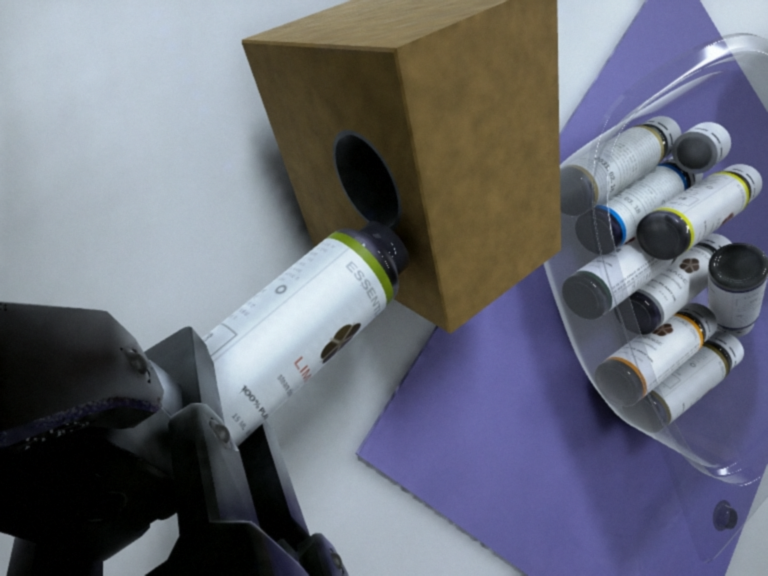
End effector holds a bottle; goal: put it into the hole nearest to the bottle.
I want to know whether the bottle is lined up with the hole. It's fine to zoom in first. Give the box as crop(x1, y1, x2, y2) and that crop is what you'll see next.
crop(70, 60, 510, 500)
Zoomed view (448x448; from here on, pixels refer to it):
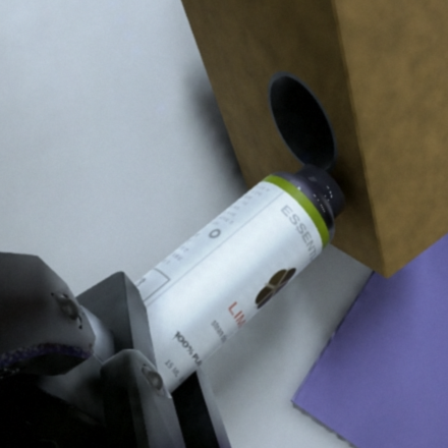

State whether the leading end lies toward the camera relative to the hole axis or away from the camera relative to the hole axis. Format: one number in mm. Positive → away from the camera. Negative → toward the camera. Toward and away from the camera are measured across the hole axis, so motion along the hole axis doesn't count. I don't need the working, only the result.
-0.5

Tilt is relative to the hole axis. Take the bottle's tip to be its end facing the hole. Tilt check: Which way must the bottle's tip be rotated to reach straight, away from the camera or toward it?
The tip must be rotated 2° toward the camera.

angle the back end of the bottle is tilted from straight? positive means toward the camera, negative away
+2°

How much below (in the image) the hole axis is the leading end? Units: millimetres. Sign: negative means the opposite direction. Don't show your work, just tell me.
17.4

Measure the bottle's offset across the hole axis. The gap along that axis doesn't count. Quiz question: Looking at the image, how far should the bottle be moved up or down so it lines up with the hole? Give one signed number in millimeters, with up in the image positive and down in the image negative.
+17.4 mm

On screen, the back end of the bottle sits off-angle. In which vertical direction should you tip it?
Up

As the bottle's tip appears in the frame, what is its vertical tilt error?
Tip tilted up
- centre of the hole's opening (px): (300, 125)
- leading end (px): (323, 189)
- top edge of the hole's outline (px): (274, 79)
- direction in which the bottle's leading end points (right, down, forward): [0.68, -0.62, 0.40]
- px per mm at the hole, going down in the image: 3.8
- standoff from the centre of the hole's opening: 3.9 mm
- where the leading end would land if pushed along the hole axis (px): (334, 182)
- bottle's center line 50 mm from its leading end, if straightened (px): (155, 293)
